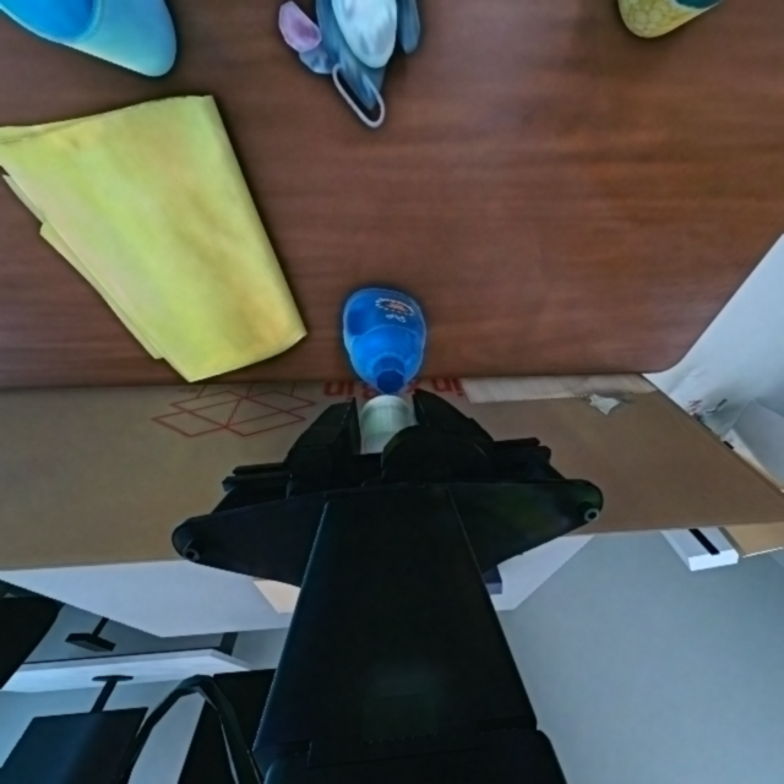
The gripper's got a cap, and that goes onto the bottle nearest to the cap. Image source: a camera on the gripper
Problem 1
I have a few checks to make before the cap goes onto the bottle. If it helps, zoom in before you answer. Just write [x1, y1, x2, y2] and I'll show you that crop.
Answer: [310, 340, 440, 470]
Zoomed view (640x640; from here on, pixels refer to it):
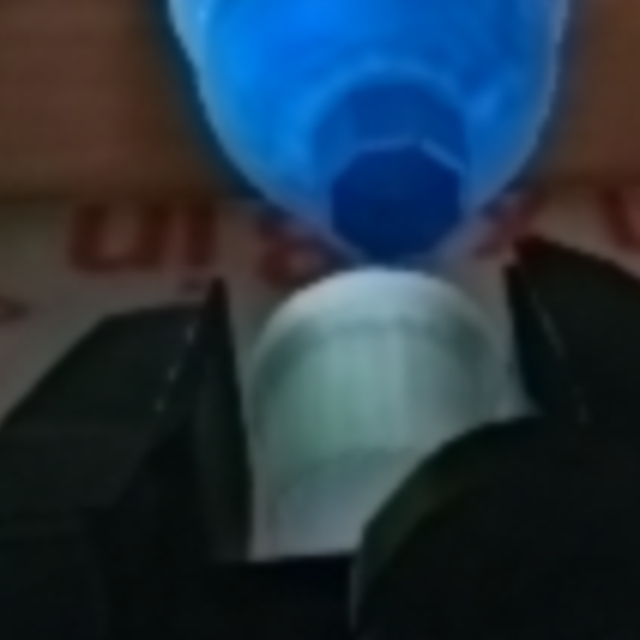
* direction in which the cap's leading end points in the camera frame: [-0.06, -0.53, 0.84]
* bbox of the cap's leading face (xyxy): [250, 264, 502, 465]
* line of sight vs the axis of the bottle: 35 degrees
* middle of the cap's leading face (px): (377, 370)
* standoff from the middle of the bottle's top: 31.7 mm
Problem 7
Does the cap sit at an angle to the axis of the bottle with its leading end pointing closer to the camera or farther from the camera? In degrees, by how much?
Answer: 5 degrees farther
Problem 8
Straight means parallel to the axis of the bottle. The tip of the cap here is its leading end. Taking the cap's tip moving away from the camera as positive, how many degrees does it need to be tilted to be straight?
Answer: -5°
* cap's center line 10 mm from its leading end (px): (381, 434)
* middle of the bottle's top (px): (395, 203)
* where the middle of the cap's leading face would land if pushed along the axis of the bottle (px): (366, 193)
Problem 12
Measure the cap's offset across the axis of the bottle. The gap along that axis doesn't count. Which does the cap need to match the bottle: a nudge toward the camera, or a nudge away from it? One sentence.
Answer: It needs a nudge away from the camera.
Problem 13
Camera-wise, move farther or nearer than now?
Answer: Farther
